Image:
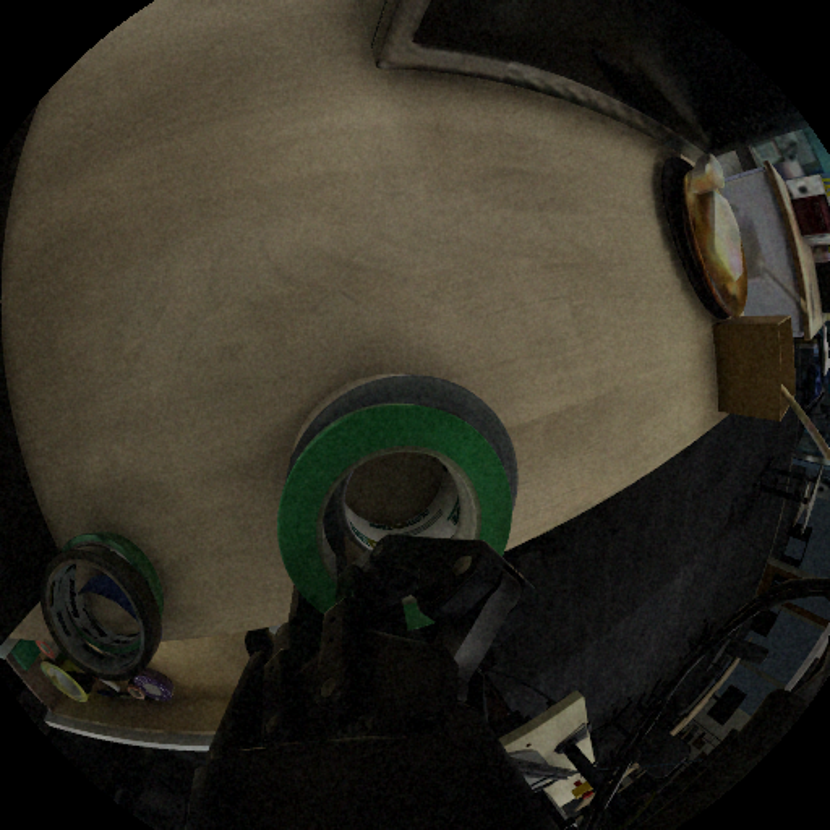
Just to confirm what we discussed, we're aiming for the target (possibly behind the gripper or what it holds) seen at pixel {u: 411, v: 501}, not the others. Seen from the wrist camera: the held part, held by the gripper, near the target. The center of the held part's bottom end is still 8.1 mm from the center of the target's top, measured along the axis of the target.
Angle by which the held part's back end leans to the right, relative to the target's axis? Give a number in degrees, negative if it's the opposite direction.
-2
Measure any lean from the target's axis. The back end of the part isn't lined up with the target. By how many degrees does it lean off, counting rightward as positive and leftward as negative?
-2°
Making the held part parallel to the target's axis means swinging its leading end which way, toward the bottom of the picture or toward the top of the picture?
up
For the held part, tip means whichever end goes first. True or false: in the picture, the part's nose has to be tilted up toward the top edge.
True
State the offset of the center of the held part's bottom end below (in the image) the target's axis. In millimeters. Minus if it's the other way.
3
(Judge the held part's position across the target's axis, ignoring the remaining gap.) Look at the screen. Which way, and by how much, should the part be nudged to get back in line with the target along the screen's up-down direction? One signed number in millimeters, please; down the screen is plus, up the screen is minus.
-3 mm
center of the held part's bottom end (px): (393, 514)
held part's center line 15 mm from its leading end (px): (399, 524)
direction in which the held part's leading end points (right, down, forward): [-0.25, -0.04, 0.97]
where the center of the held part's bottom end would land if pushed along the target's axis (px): (390, 509)
